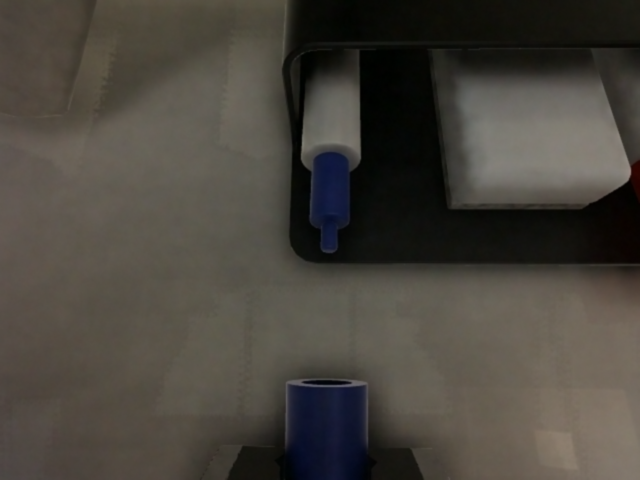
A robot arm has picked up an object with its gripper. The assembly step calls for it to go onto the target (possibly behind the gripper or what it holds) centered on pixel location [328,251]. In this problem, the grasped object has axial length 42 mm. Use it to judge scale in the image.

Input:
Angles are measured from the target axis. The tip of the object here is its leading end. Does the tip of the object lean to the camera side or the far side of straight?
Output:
It leans to the camera side, by 3°.
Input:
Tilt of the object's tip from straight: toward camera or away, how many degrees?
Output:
Toward, 3°
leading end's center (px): (326, 382)
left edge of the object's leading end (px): (286, 381)
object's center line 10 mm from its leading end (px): (326, 430)
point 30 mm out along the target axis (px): (328, 371)
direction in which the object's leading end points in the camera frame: [0.01, -0.96, 0.29]
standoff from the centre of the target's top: 32.4 mm
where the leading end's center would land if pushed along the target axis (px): (327, 251)
